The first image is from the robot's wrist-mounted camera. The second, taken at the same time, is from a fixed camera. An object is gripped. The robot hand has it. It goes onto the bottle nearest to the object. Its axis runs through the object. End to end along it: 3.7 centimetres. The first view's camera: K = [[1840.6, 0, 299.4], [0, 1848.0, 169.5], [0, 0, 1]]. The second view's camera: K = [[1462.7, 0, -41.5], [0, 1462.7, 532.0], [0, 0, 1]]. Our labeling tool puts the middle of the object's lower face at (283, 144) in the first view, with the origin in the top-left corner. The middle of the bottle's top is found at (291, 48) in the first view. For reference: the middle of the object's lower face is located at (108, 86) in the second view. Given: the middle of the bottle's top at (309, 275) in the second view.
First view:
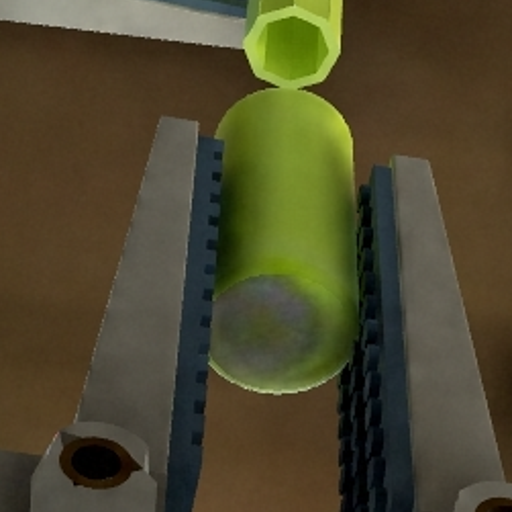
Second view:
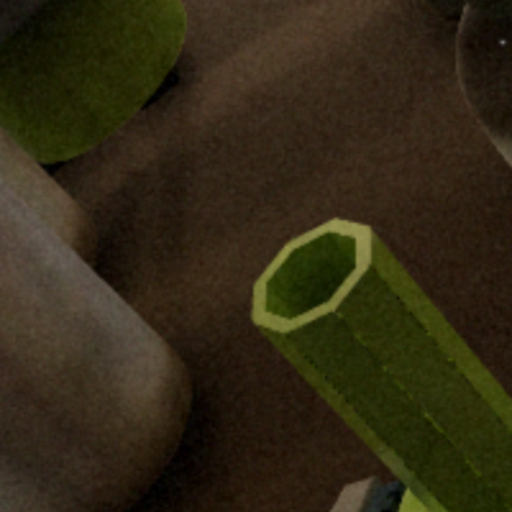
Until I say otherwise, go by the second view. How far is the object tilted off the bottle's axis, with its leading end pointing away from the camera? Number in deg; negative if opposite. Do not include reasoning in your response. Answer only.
-1.1
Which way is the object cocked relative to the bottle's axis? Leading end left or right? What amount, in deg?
0.4 deg right
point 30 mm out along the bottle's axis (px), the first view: (283, 173)
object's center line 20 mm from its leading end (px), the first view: (280, 240)
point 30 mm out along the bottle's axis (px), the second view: (98, 39)
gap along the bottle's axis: 26.5 mm
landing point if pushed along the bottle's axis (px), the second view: (293, 289)
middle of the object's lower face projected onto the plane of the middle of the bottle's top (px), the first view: (290, 36)
